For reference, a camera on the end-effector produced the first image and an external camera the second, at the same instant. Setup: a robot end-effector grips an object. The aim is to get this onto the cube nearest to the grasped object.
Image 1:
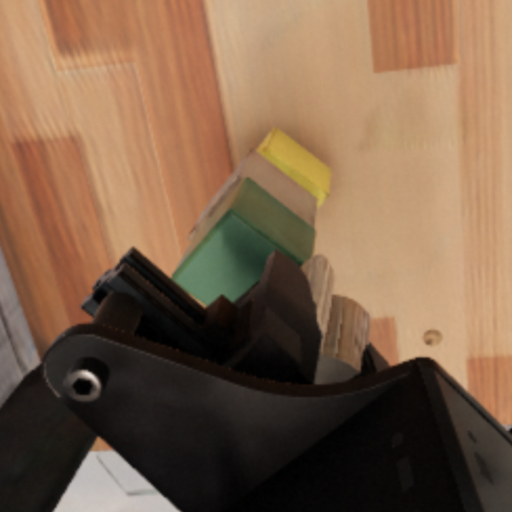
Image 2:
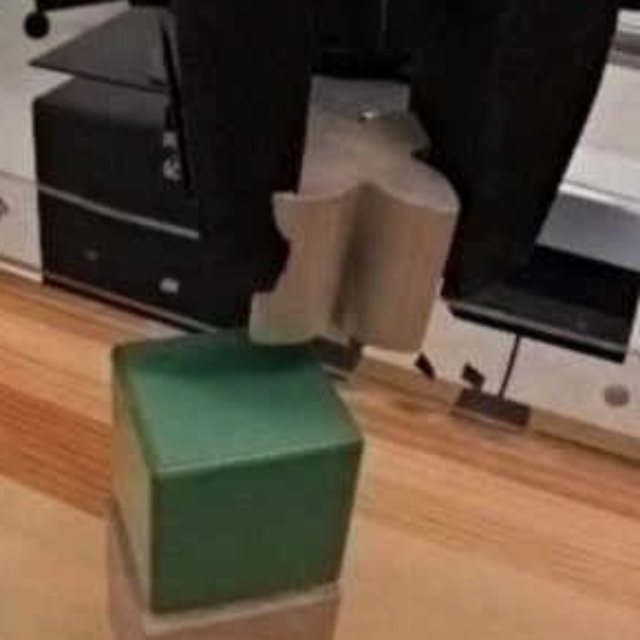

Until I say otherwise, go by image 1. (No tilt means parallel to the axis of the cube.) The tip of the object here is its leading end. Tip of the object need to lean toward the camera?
No
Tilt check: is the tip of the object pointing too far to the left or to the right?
right
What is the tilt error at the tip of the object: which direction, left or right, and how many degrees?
Right, 3°
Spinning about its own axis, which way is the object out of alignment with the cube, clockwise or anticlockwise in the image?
It's out clockwise.
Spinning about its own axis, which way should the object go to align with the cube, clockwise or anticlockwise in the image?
It should go anticlockwise.
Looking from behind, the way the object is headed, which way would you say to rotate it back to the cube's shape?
Counterclockwise.
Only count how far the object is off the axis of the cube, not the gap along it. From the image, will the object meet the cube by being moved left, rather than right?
Yes
